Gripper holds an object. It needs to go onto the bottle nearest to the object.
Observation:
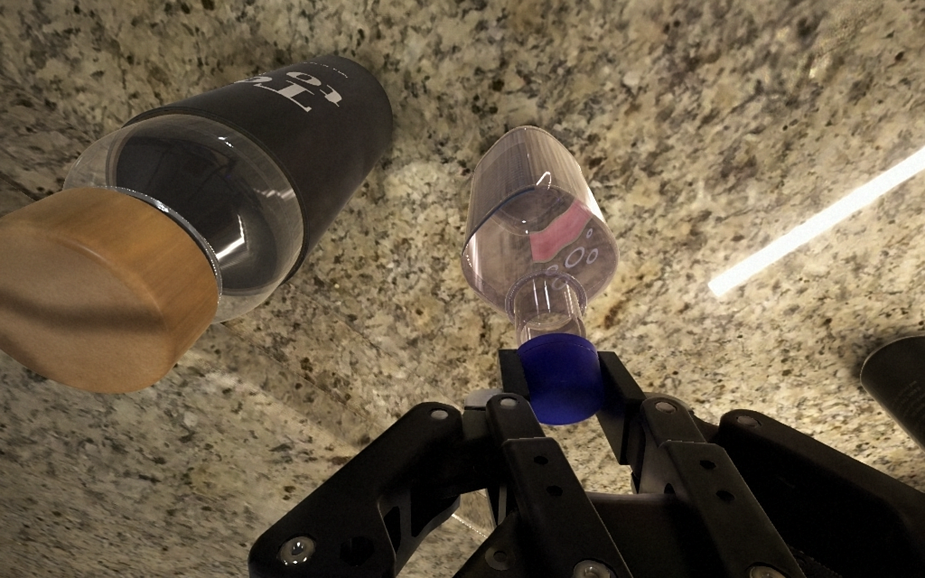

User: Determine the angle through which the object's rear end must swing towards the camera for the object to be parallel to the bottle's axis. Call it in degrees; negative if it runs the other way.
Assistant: +13
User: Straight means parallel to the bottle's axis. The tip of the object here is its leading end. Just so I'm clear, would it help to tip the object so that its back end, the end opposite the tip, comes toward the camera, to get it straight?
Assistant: Yes
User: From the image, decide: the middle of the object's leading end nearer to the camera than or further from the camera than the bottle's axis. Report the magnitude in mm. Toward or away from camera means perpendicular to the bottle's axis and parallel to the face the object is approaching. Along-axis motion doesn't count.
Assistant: Further, 5.8 mm
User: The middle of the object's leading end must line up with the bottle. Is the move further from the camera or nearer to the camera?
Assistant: Nearer
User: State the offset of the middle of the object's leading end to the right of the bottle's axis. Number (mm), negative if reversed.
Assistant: +0.1
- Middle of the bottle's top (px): (550, 337)
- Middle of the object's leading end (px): (554, 358)
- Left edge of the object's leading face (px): (513, 363)
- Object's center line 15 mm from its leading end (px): (559, 395)
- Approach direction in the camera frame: [0.06, -0.53, 0.84]
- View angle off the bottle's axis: 39°
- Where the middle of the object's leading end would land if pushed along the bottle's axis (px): (553, 349)
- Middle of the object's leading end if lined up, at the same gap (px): (552, 346)
